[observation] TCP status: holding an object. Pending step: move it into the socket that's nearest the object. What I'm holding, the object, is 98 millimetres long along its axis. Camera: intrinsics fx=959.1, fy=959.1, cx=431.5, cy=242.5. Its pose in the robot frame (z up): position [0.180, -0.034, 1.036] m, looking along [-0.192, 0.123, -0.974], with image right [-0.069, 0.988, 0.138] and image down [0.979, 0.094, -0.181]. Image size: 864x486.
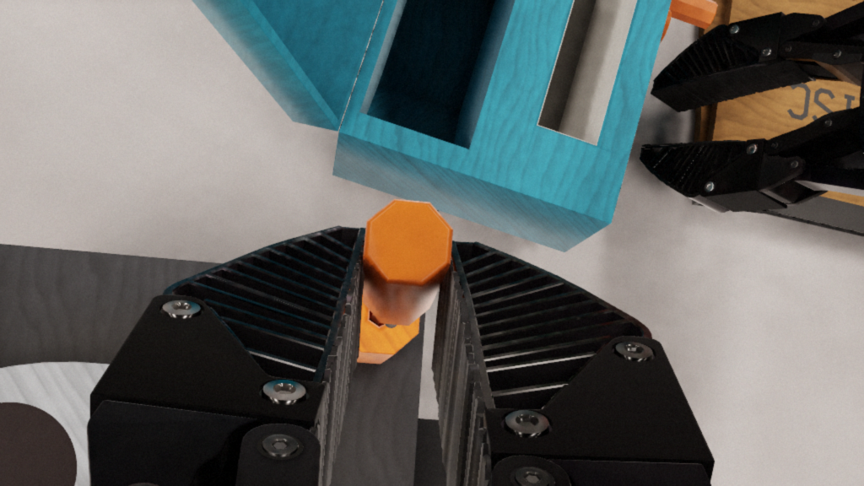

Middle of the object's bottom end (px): [391, 322]
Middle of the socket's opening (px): [380, 313]
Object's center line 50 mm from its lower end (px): [397, 290]
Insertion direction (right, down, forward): [-0.14, 0.18, 0.97]
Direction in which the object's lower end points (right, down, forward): [-0.07, 0.21, 0.97]
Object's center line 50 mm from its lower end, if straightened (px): [414, 297]
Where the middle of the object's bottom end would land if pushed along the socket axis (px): [384, 328]

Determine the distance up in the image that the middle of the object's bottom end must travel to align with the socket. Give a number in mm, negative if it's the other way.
4.1

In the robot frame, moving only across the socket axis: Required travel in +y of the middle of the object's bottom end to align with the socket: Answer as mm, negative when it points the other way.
-1.5

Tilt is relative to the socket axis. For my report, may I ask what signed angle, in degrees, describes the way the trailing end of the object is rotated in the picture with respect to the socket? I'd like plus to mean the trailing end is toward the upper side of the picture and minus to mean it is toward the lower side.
+2°

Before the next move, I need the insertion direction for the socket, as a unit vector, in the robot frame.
[0.00, 0.00, -1.00]

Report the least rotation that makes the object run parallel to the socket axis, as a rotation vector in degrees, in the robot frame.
[-4, 1, 0]

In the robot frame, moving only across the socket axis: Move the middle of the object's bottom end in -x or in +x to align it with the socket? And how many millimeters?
-x, 4.0 mm

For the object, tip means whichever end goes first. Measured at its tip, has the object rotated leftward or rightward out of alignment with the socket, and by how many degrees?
Rightward, 4°

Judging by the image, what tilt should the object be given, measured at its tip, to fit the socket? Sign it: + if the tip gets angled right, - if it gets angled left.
-4°
